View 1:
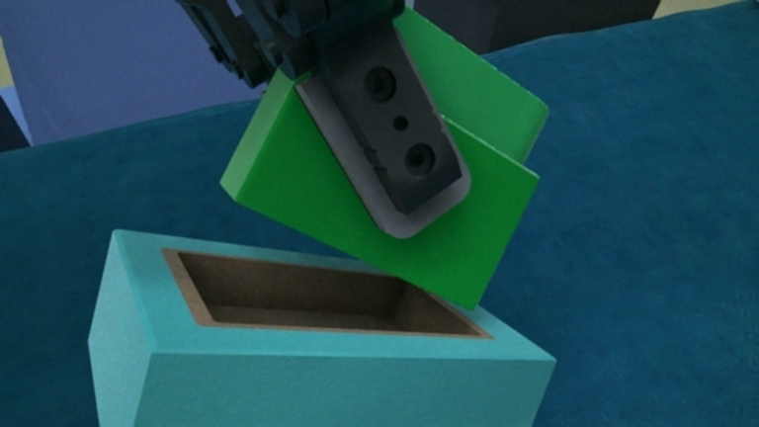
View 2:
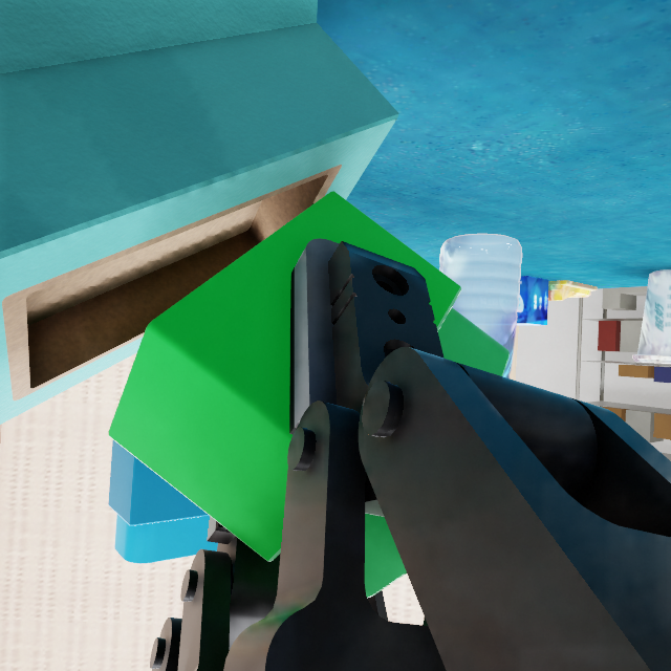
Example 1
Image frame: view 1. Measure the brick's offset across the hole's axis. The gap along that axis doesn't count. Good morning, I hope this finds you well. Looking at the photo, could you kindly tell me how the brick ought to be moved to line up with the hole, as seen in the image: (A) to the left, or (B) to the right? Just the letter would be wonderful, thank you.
B
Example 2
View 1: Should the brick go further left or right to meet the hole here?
right
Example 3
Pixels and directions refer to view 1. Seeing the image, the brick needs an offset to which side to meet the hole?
The right
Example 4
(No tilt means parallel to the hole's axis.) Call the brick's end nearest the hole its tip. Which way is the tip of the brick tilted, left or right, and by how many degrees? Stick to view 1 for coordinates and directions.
Left, 10 degrees
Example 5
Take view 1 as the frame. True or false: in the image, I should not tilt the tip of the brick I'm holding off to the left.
True
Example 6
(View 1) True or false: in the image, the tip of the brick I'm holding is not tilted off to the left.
False
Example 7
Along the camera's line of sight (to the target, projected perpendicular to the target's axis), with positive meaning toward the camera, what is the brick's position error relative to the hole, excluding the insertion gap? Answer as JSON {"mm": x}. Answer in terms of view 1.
{"mm": -5.3}
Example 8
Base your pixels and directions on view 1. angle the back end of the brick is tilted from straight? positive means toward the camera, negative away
-10°
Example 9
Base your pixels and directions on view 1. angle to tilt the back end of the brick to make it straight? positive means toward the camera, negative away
+10°
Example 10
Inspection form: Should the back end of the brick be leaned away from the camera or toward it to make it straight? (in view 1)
The back end should be leaned 10° toward the camera.
